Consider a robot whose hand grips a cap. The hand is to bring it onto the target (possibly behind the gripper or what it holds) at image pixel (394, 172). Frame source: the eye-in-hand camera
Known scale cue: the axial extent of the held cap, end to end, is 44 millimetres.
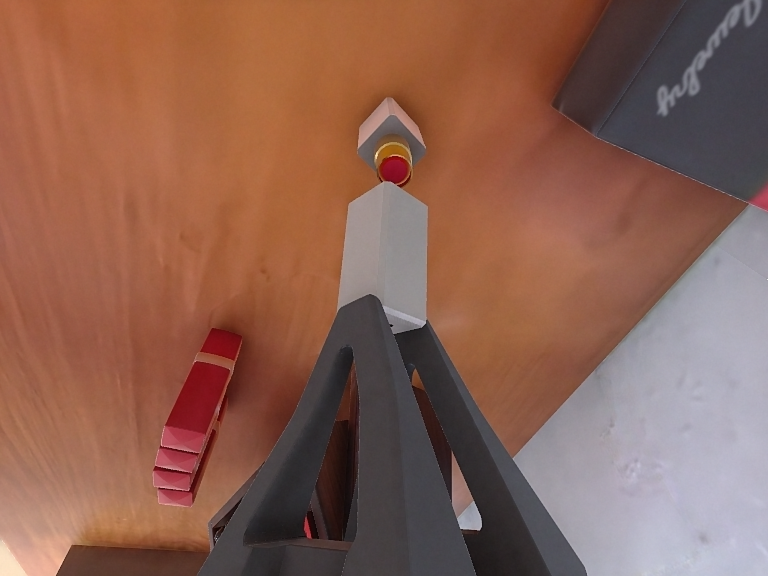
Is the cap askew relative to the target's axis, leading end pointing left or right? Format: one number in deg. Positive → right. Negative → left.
8
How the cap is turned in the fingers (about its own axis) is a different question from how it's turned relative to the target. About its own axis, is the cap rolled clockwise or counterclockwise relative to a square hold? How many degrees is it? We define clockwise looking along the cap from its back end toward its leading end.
3° counterclockwise
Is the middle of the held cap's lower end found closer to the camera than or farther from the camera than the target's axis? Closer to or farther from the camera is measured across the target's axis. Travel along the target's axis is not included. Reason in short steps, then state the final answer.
Leading end at [388, 206], target at [394, 172]
Gap along the axis ≈ 9.0 mm
Pushed straight on, it lands at [387, 196]
Its miss has a component of 22.7 px farther from the camera
Scale that way ≈ 2.61 px/mm
Offset = 22.7 / 2.61 = 8.7 mm
=> farther
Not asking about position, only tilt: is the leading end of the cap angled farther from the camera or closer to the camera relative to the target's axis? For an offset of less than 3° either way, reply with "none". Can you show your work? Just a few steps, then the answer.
Leading end at [388, 206]
30 mm back along its center line: [383, 284]
If it were straight, that would be at [391, 251]
The difference has a component of 39.3 px farther from the camera
At about 2.68 px/mm, that's 39.3 / 2.68 = 14.7 mm
Its back end leans asin(14.7 / 30) = 29° that way, so its leading end points closer to the camera
=> closer
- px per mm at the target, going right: 2.8
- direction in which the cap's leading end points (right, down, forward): [0.06, -0.92, 0.39]
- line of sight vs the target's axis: 21°
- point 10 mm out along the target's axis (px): [396, 183]
